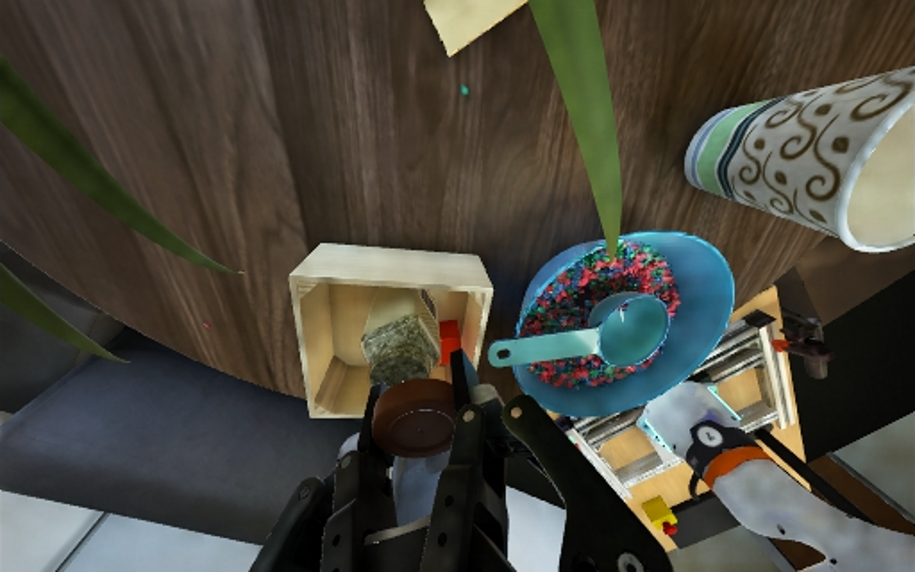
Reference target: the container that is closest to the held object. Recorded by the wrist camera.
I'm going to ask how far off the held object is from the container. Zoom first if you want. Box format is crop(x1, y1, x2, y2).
crop(310, 280, 490, 460)
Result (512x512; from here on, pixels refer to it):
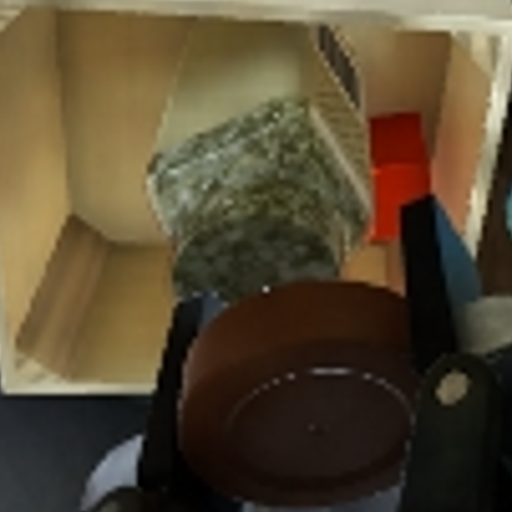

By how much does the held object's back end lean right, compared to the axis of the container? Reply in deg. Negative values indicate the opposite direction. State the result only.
2

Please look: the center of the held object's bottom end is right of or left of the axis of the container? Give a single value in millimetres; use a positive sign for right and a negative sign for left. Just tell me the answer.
12

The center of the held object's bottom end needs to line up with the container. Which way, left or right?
left

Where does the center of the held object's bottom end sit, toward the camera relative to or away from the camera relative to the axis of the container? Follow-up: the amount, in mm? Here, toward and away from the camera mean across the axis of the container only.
toward, 9 mm

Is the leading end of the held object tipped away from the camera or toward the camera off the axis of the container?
toward

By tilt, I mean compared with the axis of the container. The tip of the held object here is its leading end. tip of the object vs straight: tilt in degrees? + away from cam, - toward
-3°

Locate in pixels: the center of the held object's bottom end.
(318, 369)

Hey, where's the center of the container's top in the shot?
(256, 286)

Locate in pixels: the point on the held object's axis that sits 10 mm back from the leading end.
(319, 424)

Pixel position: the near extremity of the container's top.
(258, 214)

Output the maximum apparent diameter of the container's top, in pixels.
180 px

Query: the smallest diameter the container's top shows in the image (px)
133 px

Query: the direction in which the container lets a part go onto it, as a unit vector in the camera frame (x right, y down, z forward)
[-0.10, -0.46, 0.88]

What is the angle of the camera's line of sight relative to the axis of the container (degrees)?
45°

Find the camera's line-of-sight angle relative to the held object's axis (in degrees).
54°

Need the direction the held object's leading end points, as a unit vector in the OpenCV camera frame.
[-0.12, -0.51, 0.85]

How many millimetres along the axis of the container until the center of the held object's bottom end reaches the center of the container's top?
28 mm

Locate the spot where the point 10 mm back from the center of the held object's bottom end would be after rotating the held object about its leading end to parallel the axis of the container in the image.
(317, 422)

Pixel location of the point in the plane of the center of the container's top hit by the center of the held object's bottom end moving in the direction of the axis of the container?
(319, 252)
